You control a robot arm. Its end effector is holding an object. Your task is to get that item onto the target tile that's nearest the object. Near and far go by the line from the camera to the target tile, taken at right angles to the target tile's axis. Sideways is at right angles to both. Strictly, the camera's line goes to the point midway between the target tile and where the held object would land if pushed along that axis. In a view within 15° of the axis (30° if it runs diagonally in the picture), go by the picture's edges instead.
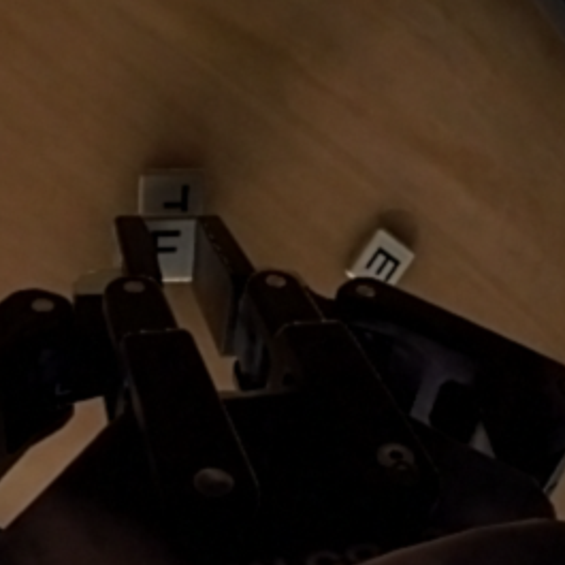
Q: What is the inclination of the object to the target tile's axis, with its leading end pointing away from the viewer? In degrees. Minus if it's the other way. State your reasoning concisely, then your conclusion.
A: Leading end at (163, 244)
10 mm back along its center line: (169, 258)
If it were straight, that would be at (169, 258)
The difference has a component of 0.2 px away from the viewer
At about 3.52 px/mm, that's 0.2 / 3.52 = 0.1 mm
Its tail end leans asin(0.1 / 10) = 1° that way, so its leading end points toward the viewer
So: -1
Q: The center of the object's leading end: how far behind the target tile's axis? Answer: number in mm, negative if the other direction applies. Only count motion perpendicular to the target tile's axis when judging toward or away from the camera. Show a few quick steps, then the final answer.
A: Leading end at (163, 244), target tile at (173, 204)
Gap along the axis ≈ 7.0 mm
Pushed straight on, it lands at (158, 236)
Its miss has a component of 19.4 px away from the viewer
Scale that way ≈ 3.31 px/mm
Offset = 19.4 / 3.31 = 5.9 mm
So: +5.9
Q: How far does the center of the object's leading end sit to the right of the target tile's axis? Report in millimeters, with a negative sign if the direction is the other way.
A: -8.2
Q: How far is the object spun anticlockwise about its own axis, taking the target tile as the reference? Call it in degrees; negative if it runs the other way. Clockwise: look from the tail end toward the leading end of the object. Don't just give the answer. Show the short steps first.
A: Across its leading end, its midline runs from (128, 245) to (196, 244)
Matched to the target tile, that would run from (128, 245) to (196, 243)
So it's rolled about 1° clockwise
So: -1
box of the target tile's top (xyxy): [139, 171, 208, 237]
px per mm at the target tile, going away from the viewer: 3.4
